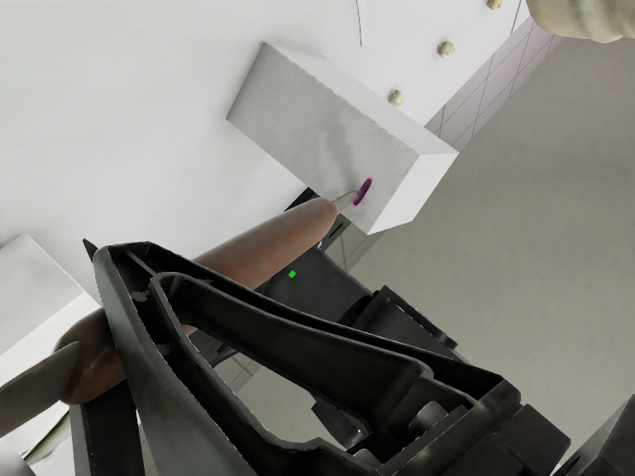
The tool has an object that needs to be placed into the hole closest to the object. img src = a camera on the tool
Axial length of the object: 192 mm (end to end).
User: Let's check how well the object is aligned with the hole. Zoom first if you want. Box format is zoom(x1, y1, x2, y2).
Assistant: zoom(310, 150, 410, 250)
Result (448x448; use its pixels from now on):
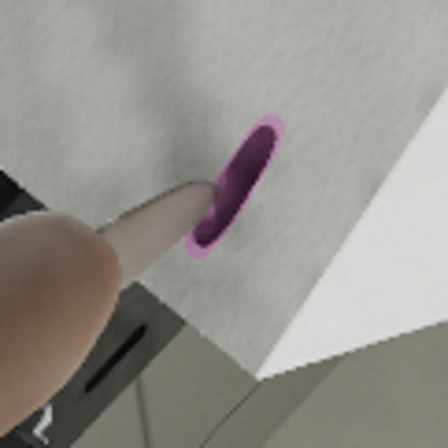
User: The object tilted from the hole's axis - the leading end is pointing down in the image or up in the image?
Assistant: Up
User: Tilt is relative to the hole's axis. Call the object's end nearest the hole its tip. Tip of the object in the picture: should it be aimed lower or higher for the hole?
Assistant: lower
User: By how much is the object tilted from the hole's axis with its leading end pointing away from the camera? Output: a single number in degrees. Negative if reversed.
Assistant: 7.4
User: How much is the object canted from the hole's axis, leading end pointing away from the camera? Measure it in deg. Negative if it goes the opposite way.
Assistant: 7.4
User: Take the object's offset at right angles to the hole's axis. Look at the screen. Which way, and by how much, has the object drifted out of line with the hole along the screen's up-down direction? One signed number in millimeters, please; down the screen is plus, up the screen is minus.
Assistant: +0.9 mm
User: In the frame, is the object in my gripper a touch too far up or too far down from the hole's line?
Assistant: down
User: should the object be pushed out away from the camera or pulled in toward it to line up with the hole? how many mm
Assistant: pulled in toward the camera, 2.5 mm
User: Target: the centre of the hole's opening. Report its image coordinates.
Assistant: (234, 186)
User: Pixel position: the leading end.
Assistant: (211, 200)
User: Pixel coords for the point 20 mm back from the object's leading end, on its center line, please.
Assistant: (144, 241)
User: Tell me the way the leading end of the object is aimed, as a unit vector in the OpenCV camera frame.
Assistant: [0.35, -0.24, 0.90]
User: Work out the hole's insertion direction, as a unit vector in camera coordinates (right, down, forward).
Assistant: [0.49, -0.14, 0.86]
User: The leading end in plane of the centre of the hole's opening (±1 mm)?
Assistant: Yes
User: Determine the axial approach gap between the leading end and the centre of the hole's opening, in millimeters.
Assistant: 0.1
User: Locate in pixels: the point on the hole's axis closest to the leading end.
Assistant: (233, 186)
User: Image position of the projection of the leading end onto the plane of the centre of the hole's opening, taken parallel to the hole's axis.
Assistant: (212, 200)
